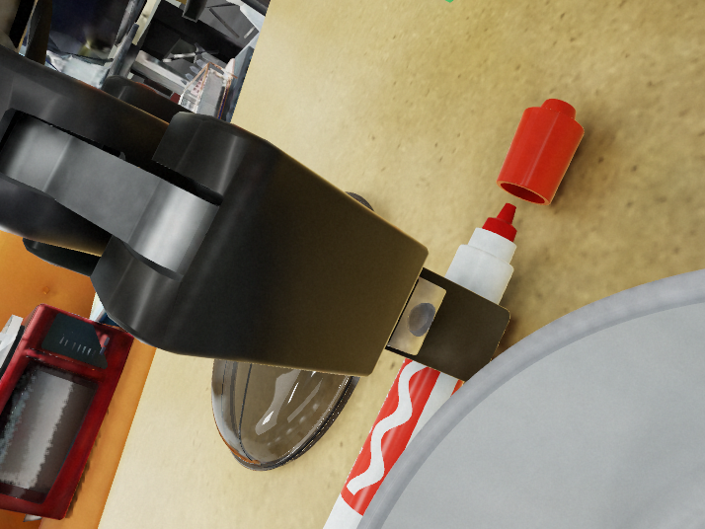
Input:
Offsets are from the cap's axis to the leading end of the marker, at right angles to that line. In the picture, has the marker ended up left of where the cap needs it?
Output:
Yes

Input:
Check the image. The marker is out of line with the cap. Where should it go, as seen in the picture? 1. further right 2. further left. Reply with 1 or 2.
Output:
1
